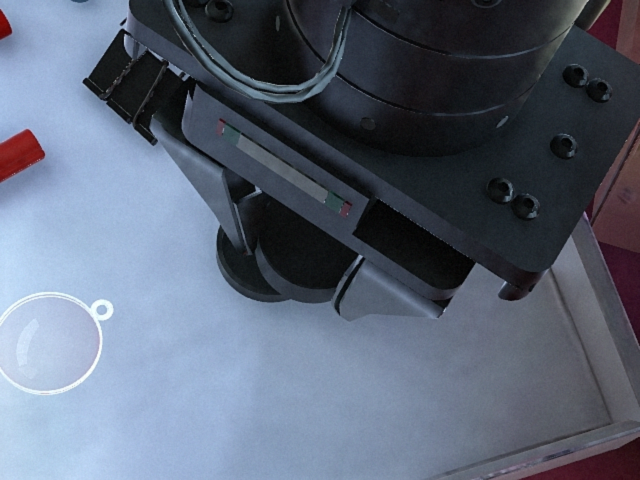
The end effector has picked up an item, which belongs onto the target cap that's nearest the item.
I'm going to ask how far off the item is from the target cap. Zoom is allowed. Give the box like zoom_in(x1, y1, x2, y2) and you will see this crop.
zoom_in(100, 70, 410, 380)
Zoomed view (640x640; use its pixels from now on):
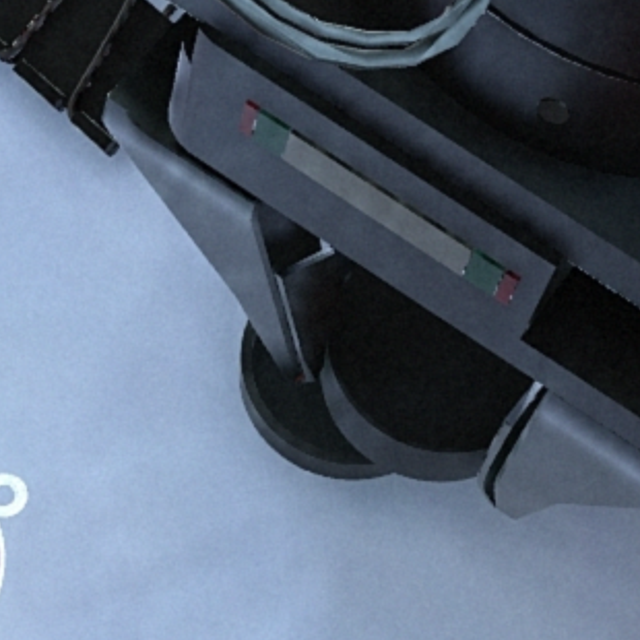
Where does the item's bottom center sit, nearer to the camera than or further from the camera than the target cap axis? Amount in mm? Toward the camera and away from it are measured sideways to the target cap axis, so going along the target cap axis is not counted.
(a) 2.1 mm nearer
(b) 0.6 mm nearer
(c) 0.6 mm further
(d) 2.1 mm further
a
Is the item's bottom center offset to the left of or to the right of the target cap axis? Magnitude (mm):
right, 11.3 mm
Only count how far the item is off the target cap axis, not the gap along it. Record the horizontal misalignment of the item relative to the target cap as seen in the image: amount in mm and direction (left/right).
11.3 mm right
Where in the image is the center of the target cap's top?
(354, 356)
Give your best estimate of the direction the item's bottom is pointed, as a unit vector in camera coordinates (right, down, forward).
[-0.12, 0.36, 0.92]
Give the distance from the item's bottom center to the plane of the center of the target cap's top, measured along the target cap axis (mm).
6.5 mm
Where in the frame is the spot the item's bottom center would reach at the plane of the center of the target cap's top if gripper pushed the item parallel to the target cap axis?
(430, 390)
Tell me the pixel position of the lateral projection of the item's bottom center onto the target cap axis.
(358, 338)
